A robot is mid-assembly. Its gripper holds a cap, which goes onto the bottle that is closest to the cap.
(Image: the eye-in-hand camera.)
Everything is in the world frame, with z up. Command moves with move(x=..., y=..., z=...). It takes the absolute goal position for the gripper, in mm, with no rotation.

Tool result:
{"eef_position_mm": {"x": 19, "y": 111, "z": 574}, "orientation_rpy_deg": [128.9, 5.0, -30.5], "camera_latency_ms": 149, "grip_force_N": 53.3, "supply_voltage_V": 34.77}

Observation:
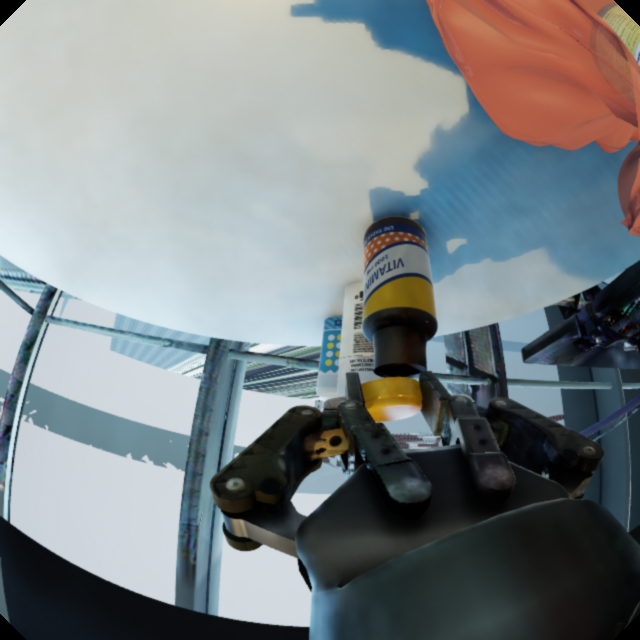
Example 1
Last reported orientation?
[128.9, 5.0, -30.5]
